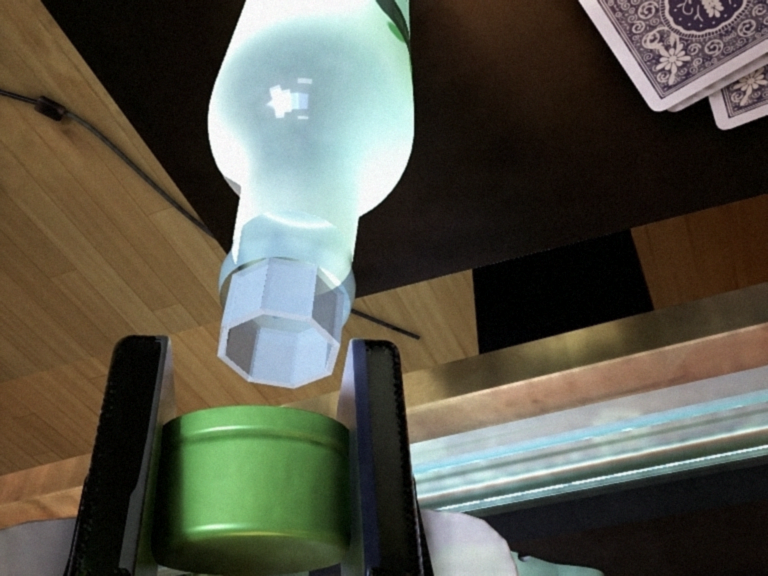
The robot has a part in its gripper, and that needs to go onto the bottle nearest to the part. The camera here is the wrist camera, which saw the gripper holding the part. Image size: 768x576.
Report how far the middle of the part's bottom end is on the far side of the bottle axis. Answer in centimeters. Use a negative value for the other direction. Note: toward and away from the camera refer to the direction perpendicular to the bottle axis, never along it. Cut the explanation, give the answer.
-1.3
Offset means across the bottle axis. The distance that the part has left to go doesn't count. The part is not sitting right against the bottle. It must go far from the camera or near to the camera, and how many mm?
Far from the camera, by 13 mm.
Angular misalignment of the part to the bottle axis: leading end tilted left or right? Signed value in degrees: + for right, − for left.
-6
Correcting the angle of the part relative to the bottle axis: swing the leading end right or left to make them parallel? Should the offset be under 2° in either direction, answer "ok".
Right
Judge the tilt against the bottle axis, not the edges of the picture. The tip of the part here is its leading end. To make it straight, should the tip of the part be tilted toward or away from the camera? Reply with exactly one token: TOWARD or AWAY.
AWAY
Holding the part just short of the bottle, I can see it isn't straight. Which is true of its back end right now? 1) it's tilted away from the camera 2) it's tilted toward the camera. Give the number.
1
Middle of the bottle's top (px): [278, 350]
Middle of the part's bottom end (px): [256, 440]
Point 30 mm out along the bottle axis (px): [254, 505]
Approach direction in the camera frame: [0.02, -0.72, 0.69]
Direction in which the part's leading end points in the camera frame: [-0.04, -0.86, 0.50]
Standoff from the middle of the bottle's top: 2.7 cm
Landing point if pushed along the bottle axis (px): [278, 302]
